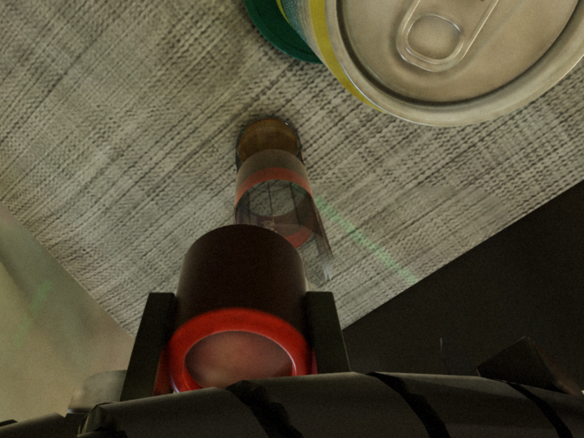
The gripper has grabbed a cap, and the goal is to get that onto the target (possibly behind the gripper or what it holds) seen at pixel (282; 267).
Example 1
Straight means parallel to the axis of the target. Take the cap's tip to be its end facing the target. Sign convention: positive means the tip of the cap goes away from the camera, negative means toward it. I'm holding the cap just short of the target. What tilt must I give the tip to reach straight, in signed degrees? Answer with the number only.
3
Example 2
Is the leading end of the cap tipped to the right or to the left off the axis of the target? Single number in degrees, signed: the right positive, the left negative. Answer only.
1
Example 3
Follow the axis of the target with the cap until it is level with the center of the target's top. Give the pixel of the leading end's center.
[242, 265]
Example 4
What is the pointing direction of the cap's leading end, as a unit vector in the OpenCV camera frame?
[0.06, -0.50, 0.87]
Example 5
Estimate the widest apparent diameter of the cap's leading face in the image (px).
123 px
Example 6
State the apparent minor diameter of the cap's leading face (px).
100 px
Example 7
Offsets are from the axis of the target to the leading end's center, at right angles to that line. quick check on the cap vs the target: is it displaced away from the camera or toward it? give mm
toward the camera, 2.0 mm
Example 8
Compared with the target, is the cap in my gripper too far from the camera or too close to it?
It's too close to the camera.
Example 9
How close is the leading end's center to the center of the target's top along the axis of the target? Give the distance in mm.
6.5 mm
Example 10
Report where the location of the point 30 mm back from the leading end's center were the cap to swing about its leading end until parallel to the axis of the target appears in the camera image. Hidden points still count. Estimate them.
[243, 342]
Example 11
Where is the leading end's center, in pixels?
[242, 276]
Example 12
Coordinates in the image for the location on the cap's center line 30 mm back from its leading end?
[241, 347]
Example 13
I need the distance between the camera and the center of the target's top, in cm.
16.3 cm
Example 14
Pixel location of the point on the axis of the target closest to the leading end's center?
[284, 279]
